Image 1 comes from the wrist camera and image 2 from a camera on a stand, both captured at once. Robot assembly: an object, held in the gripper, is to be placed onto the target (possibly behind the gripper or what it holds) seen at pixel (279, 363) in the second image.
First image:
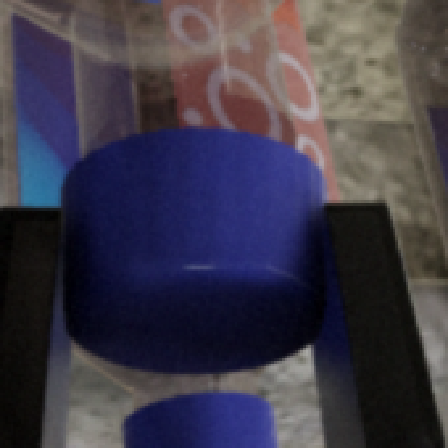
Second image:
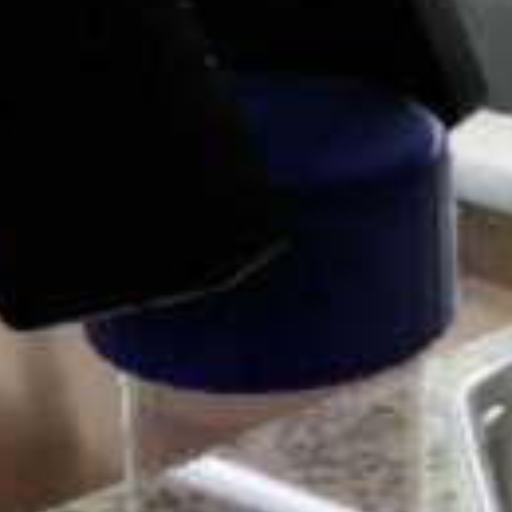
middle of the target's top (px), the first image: (190, 156)
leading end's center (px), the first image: (194, 198)
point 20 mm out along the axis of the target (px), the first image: (211, 307)
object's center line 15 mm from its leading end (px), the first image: (195, 315)
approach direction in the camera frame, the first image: [-0.10, -0.72, 0.69]
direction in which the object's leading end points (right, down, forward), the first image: [0.00, -0.74, 0.67]
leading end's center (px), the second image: (277, 305)
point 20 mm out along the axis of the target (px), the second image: (273, 147)
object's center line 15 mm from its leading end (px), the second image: (266, 145)
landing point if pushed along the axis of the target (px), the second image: (279, 364)
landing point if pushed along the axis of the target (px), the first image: (188, 157)
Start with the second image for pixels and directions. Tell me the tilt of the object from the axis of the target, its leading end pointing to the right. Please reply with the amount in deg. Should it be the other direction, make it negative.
2
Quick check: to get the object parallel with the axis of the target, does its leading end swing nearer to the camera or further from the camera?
nearer
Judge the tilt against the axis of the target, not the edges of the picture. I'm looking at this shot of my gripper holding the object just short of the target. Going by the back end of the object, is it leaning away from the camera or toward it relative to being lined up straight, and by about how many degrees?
Toward the camera, 6°
